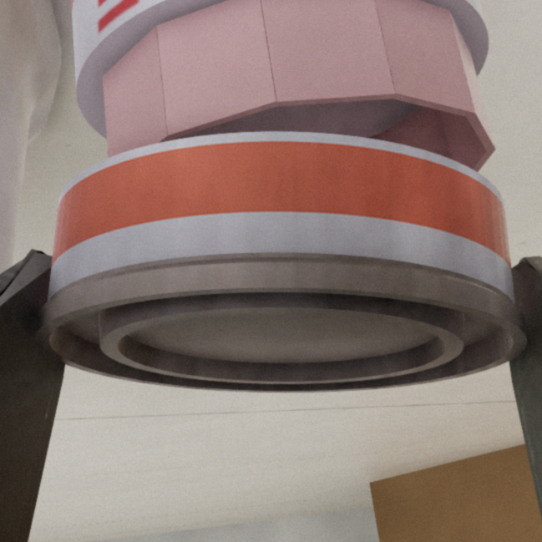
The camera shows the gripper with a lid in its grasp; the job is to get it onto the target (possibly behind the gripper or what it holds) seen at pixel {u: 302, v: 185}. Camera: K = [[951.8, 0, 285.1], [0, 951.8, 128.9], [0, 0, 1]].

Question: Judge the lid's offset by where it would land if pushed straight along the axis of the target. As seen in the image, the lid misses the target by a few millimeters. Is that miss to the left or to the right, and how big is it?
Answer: To the left, 4.0 mm

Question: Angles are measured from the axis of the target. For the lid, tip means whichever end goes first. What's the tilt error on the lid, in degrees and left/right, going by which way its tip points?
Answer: 8.3° right

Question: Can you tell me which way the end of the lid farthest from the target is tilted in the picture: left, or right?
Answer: Left

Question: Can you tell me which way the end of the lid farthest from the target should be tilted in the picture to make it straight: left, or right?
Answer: Right
